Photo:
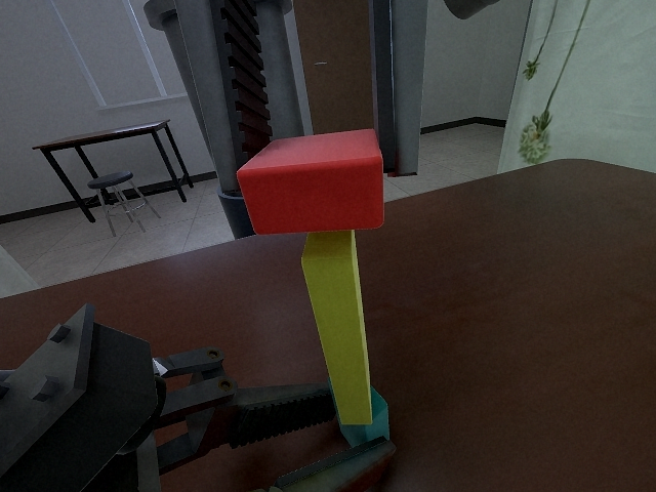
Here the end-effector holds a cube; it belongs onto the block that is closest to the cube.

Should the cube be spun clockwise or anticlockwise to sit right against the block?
anticlockwise

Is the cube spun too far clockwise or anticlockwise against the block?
clockwise

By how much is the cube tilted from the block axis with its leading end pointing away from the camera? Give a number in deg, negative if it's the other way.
+0.2

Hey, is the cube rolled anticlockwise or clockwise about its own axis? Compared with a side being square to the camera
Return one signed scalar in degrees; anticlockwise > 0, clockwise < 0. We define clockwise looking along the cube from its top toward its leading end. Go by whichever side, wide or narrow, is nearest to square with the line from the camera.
-10.1

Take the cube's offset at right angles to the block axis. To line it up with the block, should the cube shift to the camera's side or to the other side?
the other side

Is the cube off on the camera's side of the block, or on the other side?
the camera's side
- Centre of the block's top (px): (329, 229)
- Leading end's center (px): (323, 205)
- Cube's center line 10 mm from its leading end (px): (318, 168)
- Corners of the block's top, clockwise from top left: (312, 210), (352, 207), (352, 255), (299, 259)
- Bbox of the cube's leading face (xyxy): [252, 180, 384, 237]
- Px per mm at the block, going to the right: 3.4
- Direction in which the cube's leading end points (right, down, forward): [0.13, 0.83, 0.54]
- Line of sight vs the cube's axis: 66.0°
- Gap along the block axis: 9.3 mm
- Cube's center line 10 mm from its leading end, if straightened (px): (318, 168)
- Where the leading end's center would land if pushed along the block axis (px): (328, 235)
